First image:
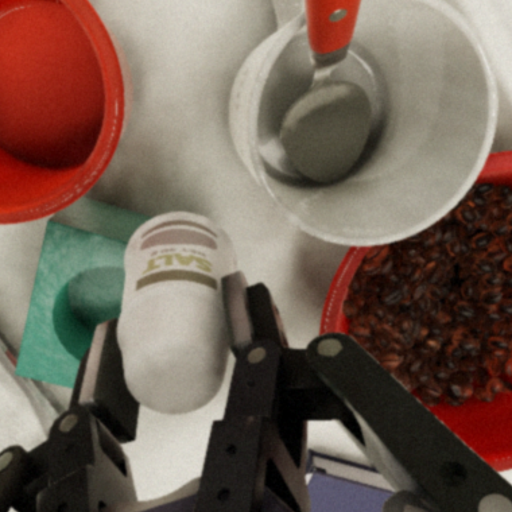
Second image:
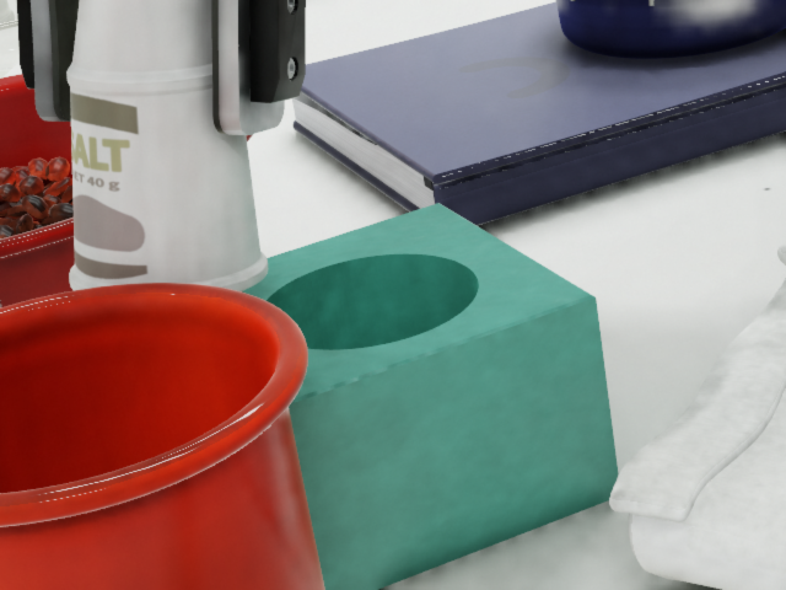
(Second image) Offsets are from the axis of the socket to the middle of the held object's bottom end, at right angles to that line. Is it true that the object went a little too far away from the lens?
Yes

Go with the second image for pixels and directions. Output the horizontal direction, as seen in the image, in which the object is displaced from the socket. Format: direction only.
left

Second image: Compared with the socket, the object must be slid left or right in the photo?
Right

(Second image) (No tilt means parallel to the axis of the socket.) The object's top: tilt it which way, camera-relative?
Toward the camera.

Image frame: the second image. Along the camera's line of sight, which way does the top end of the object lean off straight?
Away from the camera

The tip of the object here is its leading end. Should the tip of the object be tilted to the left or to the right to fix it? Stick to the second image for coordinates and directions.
The tip should be tilted to the right.

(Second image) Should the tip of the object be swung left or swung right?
It should be swung right.
